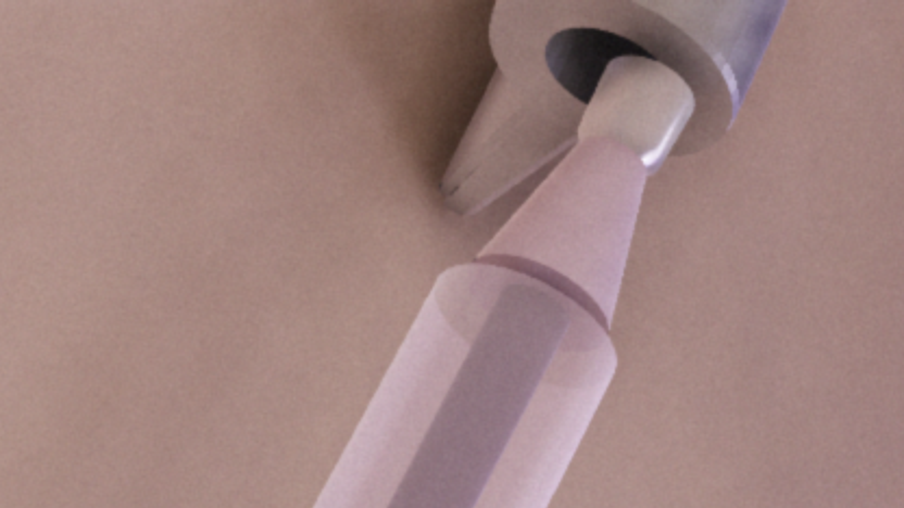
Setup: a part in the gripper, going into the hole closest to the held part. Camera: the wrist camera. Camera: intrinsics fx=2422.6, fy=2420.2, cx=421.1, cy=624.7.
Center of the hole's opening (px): (609, 74)
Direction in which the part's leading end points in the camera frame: [0.43, -0.83, 0.35]
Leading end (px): (649, 89)

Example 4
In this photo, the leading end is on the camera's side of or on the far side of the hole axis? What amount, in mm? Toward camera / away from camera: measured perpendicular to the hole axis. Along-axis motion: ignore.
Camera's side, 2.0 mm

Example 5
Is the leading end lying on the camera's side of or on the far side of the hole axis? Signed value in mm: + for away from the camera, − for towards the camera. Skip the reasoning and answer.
-2.0
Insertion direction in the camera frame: [0.39, -0.86, 0.33]
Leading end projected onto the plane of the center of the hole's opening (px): (656, 73)
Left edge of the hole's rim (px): (546, 44)
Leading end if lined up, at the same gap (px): (602, 89)
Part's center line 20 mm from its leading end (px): (492, 389)

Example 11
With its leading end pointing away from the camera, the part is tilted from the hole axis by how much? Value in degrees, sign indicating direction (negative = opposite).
+1

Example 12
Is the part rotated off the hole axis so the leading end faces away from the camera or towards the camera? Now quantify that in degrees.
Away, 1°

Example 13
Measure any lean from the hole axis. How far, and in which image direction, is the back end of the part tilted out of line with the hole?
2° to the left

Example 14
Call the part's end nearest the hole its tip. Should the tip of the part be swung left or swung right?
It should be swung left.
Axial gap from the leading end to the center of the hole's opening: 1.1 mm
